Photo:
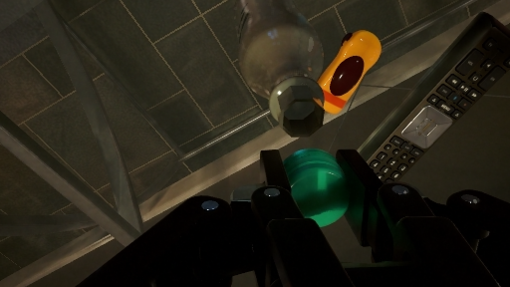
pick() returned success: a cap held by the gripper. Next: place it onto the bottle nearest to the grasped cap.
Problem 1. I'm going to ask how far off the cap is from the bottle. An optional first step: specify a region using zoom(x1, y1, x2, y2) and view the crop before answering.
zoom(190, 50, 380, 240)
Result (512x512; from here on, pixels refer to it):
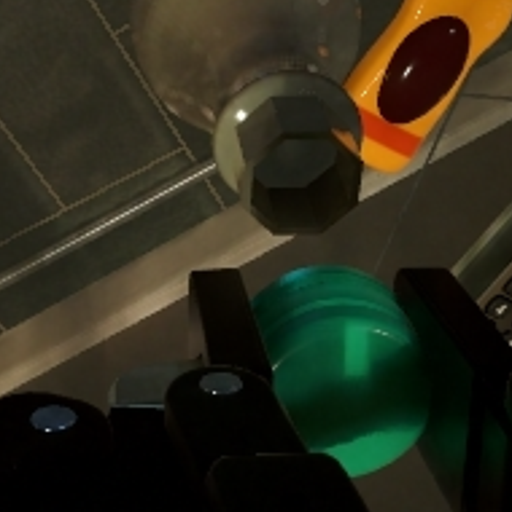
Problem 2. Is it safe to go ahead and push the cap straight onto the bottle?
No. Tilt the cap's rear end 8 degrees away from the viewer, pivoting on its leading end. Shift the cap 5 mm to the right and 8 mm toward the viewer. Then slide it straight on.
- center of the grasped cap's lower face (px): (320, 341)
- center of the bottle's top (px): (302, 185)
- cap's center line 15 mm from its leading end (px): (339, 398)
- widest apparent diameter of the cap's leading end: 179 px
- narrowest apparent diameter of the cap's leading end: 150 px
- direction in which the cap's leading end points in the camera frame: [-0.05, -0.44, 0.90]
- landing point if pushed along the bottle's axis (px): (288, 233)
